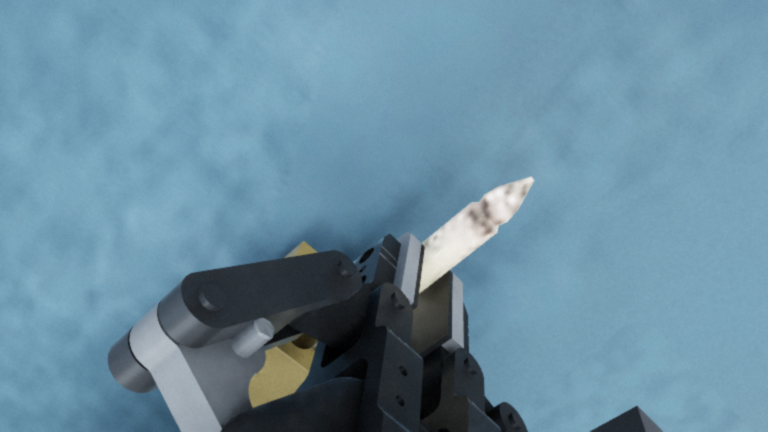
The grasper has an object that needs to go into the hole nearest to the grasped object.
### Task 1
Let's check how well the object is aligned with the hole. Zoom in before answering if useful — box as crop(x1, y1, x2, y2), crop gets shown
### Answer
crop(240, 290, 380, 430)
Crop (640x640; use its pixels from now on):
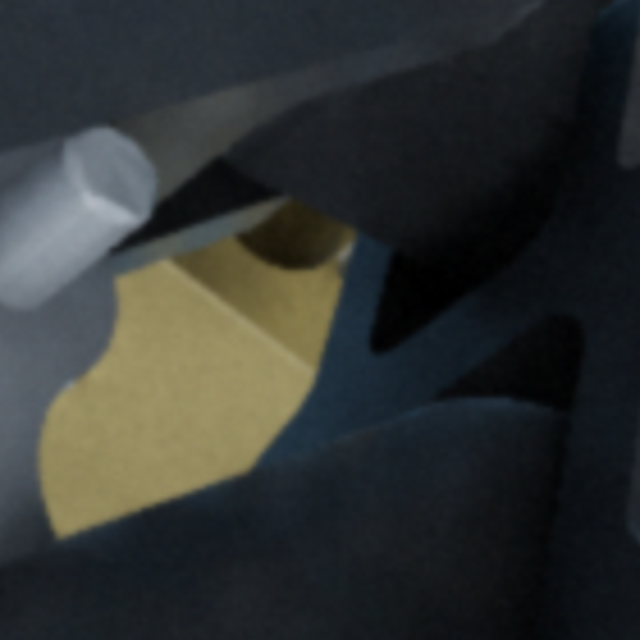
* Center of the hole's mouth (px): (276, 192)
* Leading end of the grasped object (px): (358, 276)
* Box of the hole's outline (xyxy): [206, 116, 345, 270]
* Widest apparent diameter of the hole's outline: 171 px
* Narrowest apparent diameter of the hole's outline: 119 px
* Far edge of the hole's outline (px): (324, 158)
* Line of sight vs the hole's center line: 47 deg
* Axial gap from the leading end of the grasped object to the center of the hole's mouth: 1.8 mm
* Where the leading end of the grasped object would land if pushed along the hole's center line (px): (345, 286)
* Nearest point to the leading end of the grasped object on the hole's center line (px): (290, 182)
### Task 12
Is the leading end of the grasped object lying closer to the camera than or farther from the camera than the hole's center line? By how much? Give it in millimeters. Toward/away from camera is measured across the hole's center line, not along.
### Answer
Farther, 0.1 mm
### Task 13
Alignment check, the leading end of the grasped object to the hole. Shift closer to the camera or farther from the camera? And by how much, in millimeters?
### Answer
Closer, 0.1 mm
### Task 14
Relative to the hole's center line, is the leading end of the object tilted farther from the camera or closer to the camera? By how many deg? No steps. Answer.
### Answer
Closer, 11 deg
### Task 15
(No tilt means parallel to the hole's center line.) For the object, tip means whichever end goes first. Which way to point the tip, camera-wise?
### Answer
Away from the camera.
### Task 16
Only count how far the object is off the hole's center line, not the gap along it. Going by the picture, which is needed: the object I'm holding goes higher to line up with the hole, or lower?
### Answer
higher
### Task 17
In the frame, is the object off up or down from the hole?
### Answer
down
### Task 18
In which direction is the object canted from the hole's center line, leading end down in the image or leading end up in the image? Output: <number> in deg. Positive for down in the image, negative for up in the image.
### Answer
2
